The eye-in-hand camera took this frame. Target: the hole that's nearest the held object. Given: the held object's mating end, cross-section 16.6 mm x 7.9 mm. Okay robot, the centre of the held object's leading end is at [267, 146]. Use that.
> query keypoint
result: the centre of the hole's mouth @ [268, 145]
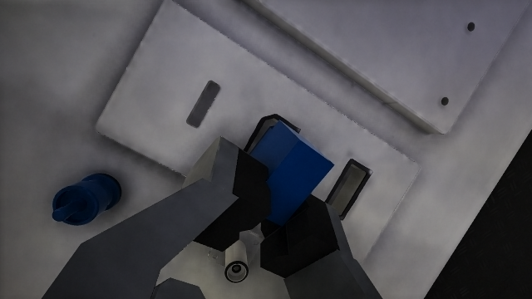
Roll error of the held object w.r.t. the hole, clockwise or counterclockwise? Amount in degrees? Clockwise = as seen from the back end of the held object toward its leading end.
clockwise, 4.3°
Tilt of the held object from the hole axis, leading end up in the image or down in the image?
up
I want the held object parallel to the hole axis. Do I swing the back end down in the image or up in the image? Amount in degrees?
up, 14.0°
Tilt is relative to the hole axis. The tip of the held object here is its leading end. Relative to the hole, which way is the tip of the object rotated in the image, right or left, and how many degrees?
Left, 2.9 degrees
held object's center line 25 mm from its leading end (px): [288, 182]
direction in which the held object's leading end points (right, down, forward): [-0.20, -0.37, 0.91]
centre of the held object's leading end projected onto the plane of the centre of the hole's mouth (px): [265, 145]
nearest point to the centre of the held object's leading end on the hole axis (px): [271, 147]
